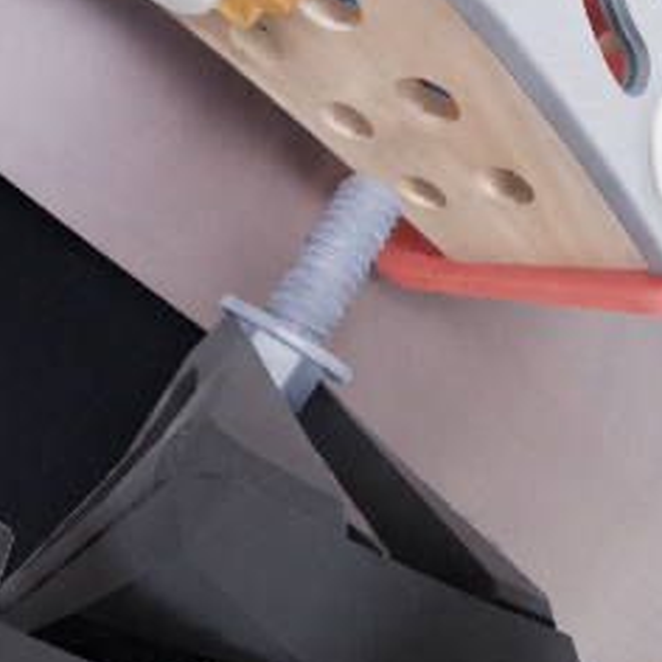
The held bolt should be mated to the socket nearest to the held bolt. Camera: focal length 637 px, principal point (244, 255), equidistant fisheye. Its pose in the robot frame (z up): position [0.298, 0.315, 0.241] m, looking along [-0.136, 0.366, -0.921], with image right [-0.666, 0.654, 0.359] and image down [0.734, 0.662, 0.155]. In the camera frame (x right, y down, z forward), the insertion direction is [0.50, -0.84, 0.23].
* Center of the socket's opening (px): (426, 101)
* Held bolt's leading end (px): (378, 191)
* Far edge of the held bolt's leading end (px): (373, 201)
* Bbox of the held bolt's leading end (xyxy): [351, 172, 405, 210]
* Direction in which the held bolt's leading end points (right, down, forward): [0.54, -0.83, 0.16]
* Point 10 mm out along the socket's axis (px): (410, 132)
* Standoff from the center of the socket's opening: 27.6 mm
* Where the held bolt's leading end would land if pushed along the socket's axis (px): (424, 102)
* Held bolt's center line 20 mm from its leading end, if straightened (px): (338, 265)
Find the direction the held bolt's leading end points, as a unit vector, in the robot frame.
[-0.99, -0.14, -0.08]
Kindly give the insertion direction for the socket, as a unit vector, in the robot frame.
[-0.98, -0.14, -0.16]
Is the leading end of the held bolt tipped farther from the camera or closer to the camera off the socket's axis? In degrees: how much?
4° closer
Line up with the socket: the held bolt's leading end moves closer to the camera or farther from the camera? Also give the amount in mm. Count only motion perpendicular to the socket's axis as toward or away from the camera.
0.8 mm closer
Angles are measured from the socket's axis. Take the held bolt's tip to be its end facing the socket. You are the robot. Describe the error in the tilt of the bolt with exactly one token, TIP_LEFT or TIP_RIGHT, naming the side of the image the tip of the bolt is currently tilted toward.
TIP_RIGHT
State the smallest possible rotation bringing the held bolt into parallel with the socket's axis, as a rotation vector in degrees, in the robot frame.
[1, -5, 0]
